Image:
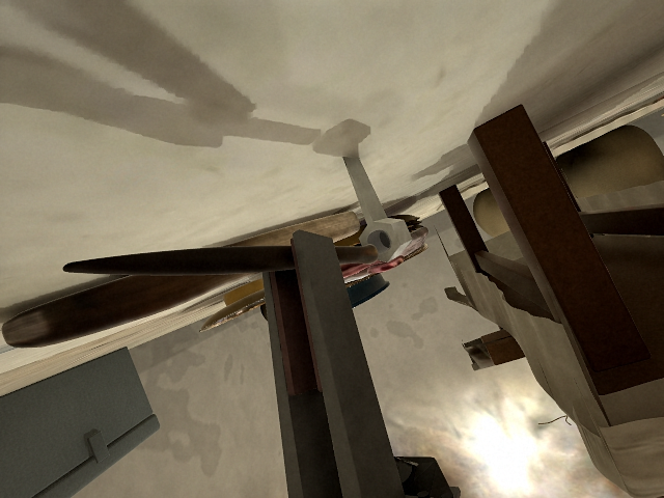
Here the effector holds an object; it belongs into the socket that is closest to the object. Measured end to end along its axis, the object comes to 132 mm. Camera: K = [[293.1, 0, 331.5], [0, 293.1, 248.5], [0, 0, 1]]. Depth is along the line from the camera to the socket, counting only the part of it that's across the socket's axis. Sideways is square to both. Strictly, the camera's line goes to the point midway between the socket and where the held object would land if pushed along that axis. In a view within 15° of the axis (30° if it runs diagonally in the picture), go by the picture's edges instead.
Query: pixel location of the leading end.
[370, 254]
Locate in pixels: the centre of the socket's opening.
[378, 241]
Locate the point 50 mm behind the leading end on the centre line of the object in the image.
[314, 256]
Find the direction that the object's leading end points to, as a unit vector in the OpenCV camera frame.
[0.59, -0.01, 0.80]
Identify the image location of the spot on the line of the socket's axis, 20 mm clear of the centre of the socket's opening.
[363, 247]
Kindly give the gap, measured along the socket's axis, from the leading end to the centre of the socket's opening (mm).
8 mm
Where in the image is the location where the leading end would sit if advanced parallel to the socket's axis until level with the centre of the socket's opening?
[375, 251]
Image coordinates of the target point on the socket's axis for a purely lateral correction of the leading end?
[373, 243]
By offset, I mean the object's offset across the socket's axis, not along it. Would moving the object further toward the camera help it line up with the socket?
Yes
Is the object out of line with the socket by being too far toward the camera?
No
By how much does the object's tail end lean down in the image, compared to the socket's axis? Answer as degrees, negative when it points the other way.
-11
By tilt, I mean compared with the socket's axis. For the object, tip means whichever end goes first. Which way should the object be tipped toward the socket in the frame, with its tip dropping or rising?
rising
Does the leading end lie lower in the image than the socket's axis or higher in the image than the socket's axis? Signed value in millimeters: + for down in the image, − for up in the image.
5
